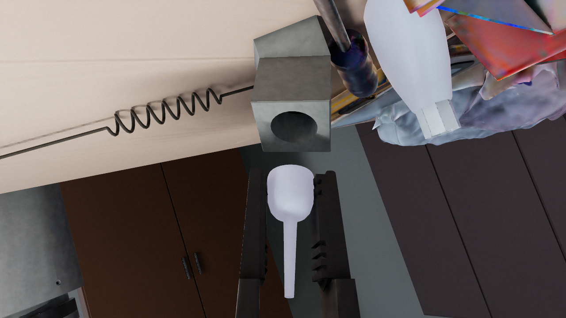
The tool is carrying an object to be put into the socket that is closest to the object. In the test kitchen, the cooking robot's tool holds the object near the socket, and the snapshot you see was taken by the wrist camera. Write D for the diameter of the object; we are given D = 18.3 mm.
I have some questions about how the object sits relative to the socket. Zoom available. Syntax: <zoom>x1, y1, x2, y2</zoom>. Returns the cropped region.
<zoom>150, 48, 420, 318</zoom>
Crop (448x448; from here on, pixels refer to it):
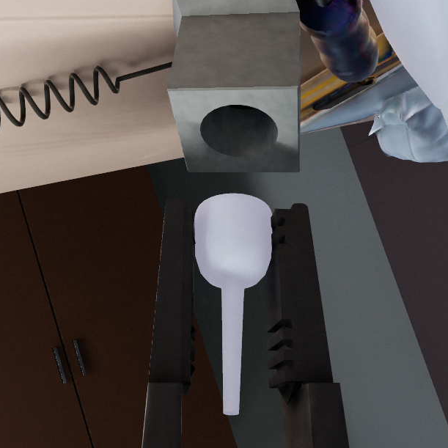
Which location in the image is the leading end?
[233, 214]
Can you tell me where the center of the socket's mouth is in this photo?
[238, 132]
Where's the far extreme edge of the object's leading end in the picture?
[231, 233]
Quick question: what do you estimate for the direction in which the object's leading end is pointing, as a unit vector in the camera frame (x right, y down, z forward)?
[0.02, -0.82, 0.57]
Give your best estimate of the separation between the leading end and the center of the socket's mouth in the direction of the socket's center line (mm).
18.4
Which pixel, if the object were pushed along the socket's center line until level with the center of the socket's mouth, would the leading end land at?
[239, 153]
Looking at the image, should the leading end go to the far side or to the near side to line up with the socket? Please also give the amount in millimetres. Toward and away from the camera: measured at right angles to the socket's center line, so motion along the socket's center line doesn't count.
8.2 mm to the near side
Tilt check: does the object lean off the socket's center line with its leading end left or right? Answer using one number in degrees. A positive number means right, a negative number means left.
-4
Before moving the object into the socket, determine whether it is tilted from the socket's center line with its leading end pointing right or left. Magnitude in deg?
4° left
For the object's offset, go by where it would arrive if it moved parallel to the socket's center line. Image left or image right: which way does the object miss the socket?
Image right
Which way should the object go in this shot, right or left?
It should go left.
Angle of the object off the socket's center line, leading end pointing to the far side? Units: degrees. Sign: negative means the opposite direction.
-2
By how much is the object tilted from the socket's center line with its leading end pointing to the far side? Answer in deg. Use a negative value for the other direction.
-2
